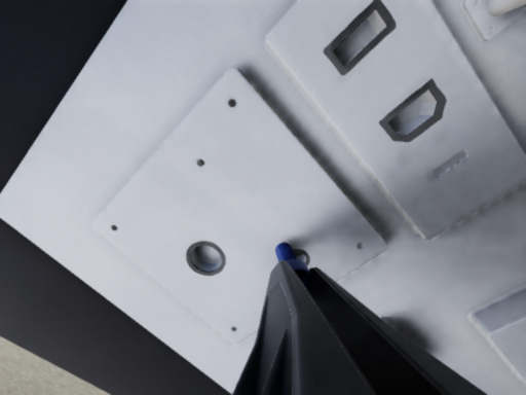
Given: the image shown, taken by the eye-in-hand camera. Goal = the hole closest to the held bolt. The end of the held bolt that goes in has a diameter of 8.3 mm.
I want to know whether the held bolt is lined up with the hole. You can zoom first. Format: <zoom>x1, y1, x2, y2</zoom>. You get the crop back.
<zoom>210, 200, 320, 310</zoom>
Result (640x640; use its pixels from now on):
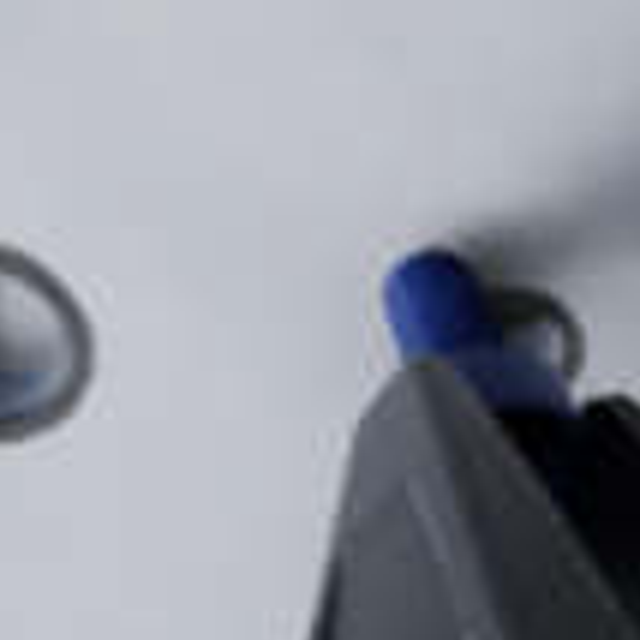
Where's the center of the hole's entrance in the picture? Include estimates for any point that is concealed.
(513, 350)
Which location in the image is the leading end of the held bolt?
(428, 288)
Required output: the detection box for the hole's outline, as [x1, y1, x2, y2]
[463, 308, 563, 391]
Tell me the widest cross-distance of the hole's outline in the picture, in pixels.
100 px
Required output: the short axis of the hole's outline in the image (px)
83 px
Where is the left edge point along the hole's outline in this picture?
(463, 351)
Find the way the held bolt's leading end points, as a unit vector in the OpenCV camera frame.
[-0.12, -0.27, 0.96]
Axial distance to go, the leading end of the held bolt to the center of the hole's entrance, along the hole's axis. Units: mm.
1.7 mm
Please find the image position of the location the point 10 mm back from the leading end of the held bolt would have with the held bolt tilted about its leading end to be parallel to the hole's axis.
(428, 357)
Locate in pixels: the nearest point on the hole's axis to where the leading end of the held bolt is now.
(514, 361)
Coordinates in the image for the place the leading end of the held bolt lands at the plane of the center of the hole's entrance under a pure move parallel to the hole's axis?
(428, 278)
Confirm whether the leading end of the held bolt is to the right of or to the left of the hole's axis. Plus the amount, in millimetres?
Left, 7.1 mm
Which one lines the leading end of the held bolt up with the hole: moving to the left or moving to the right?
Right
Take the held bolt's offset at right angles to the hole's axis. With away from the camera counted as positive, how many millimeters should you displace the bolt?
7.7 mm
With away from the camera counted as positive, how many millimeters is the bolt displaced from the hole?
-7.7 mm
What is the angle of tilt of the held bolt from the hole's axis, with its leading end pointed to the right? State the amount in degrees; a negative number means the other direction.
-12
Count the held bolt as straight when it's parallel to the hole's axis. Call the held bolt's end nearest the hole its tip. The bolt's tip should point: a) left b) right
b
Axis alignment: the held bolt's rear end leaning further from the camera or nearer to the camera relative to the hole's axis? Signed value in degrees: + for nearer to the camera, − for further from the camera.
4
